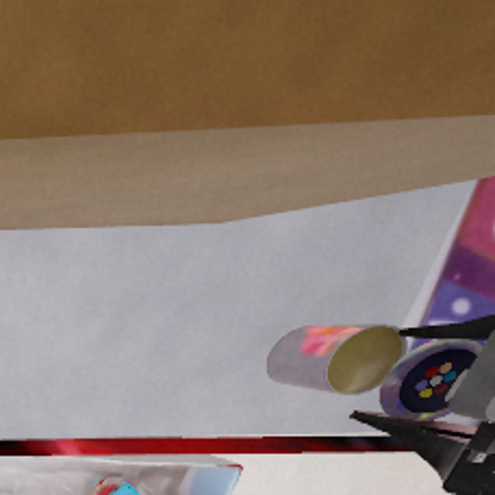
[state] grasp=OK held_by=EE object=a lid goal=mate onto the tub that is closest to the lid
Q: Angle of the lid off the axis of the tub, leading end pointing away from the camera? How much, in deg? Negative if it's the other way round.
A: 2
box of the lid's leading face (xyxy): [379, 338, 480, 420]

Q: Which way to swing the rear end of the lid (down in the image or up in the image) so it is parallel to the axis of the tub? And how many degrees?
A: 0°
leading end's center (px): (428, 380)
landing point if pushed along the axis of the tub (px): (375, 375)
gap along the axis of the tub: 28 mm
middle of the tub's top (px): (366, 360)
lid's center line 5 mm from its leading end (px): (438, 381)
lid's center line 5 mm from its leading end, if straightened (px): (438, 381)
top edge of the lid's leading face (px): (454, 338)

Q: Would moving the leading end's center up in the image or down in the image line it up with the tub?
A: up

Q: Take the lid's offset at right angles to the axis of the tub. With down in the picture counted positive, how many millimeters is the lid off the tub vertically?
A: 8 mm

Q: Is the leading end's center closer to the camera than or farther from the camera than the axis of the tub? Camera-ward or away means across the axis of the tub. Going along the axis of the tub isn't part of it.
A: farther
